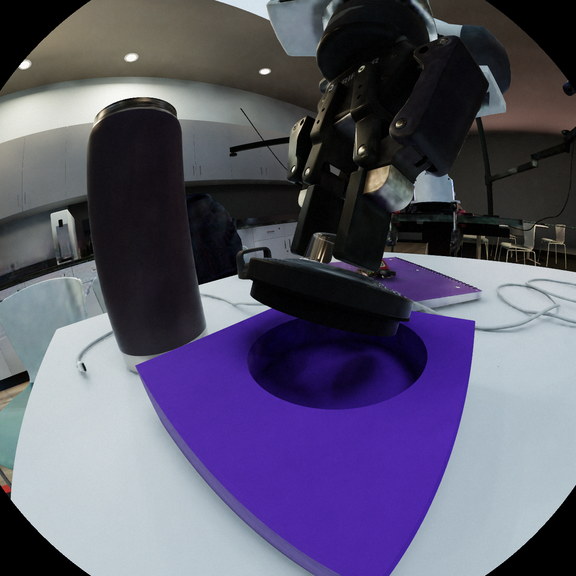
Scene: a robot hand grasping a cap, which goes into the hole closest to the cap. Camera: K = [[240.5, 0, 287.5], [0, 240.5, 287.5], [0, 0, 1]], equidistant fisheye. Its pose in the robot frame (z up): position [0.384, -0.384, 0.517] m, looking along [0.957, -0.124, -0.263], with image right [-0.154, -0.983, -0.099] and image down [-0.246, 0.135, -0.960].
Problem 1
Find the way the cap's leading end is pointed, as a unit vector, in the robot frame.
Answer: [-0.12, 0.37, -0.92]
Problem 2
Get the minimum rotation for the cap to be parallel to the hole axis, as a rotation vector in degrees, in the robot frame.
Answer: [-22, -7, 0]
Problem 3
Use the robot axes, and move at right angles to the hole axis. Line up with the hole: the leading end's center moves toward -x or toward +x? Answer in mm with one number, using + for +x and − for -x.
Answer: -9
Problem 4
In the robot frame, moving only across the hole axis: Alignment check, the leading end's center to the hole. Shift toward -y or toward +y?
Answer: -y
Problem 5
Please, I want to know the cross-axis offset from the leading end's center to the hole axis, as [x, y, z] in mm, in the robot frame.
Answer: [-8.9, -3.1, 0.0]
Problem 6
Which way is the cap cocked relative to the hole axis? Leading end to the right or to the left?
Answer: left
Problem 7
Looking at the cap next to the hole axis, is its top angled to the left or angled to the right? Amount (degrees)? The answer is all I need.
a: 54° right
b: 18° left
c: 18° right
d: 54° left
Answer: c
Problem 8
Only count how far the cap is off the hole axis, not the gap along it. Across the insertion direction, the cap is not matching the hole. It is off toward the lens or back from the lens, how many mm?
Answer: Back from the lens, 8 mm.
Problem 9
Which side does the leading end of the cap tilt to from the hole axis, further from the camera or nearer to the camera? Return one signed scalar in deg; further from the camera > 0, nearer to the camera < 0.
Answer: -14
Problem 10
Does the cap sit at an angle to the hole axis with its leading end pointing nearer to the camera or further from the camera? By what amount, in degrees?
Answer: 14° nearer
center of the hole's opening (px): (337, 346)
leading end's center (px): (323, 310)
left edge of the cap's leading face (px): (253, 291)
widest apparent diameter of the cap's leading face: 151 px
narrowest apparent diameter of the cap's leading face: 22 px
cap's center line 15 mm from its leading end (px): (332, 279)
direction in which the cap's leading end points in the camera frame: [-0.25, 0.97, 0.08]
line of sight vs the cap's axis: 82°
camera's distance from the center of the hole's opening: 11.2 cm
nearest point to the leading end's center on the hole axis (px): (336, 316)
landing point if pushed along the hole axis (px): (325, 338)
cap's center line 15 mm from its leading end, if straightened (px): (321, 279)
